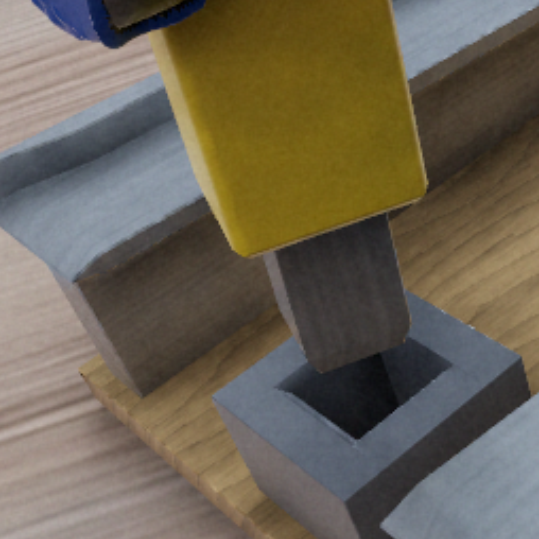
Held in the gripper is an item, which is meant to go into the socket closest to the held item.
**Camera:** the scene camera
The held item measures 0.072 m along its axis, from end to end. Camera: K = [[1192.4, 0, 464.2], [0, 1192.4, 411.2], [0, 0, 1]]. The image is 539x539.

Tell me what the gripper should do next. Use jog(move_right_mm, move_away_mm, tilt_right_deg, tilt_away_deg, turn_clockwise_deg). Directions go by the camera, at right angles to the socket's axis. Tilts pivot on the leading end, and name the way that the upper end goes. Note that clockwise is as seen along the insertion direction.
jog(-0.3, 5.3, -5, -5, -19)

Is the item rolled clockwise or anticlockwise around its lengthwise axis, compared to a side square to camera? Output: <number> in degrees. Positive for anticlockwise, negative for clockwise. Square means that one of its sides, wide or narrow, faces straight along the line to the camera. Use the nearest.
9

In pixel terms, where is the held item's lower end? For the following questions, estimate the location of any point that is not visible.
(350, 337)

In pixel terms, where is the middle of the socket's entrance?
(362, 376)

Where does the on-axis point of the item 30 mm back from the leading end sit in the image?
(282, 87)

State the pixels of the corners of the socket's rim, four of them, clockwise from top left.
(278, 386), (370, 317), (447, 365), (352, 440)

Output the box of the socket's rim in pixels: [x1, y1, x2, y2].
[278, 317, 447, 440]

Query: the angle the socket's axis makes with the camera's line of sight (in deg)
49 deg

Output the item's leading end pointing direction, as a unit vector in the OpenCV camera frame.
[0.16, 0.76, 0.63]

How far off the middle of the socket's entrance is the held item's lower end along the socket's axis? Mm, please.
10.5 mm

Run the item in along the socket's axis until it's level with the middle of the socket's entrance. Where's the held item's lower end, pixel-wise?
(375, 402)
